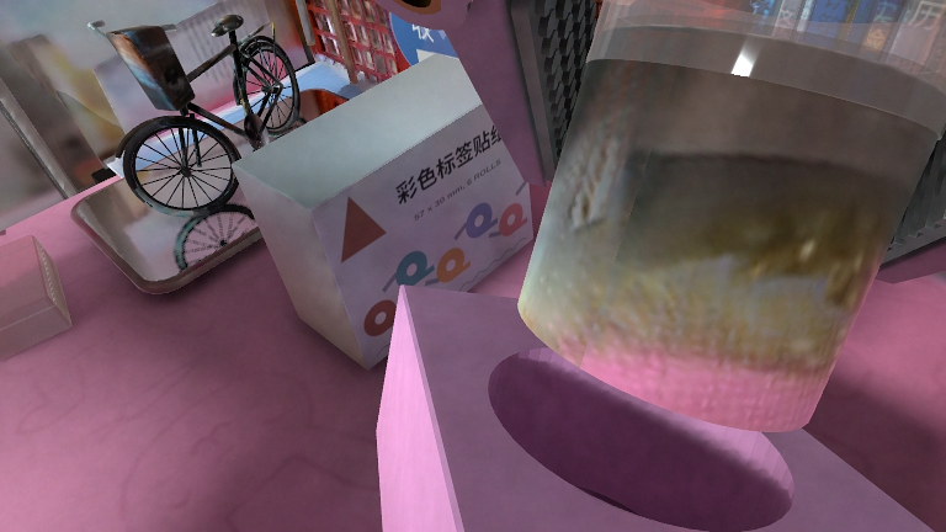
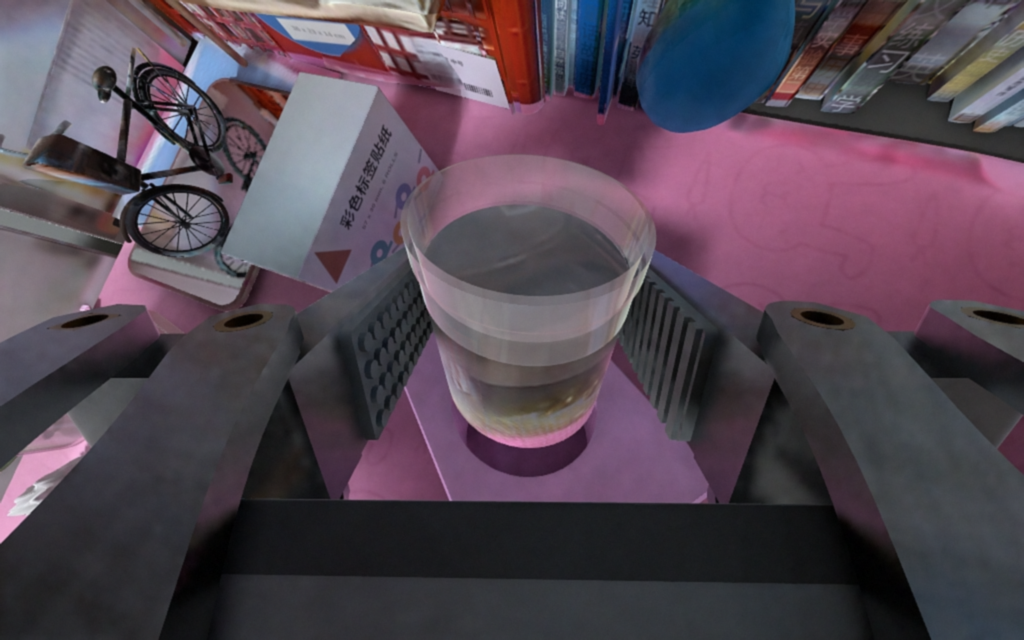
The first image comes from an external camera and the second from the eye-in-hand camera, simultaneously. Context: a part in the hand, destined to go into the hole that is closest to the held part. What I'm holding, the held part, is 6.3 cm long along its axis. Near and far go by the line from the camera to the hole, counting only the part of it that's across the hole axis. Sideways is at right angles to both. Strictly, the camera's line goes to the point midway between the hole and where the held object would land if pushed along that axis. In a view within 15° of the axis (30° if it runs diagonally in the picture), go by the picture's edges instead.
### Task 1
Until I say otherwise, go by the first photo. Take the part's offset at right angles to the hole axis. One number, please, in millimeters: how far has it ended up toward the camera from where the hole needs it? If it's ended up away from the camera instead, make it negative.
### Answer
-2.7 mm
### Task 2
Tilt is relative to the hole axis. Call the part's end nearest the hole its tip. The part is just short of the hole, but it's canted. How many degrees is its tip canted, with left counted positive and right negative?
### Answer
+3°
